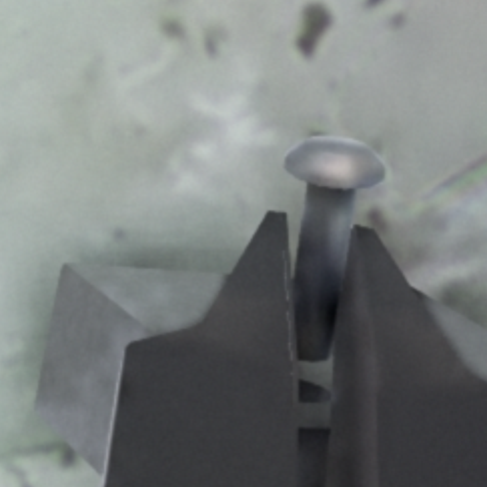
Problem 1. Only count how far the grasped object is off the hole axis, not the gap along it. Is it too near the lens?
No

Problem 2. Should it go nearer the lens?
Yes

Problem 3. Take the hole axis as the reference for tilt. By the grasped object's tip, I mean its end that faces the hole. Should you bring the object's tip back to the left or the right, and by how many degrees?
The left, 4°

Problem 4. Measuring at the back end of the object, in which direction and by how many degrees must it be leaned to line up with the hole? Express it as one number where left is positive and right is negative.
-4°

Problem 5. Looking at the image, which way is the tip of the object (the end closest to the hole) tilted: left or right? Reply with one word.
right

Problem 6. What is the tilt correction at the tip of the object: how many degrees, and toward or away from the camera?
9° toward the camera

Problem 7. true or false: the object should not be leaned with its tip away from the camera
true
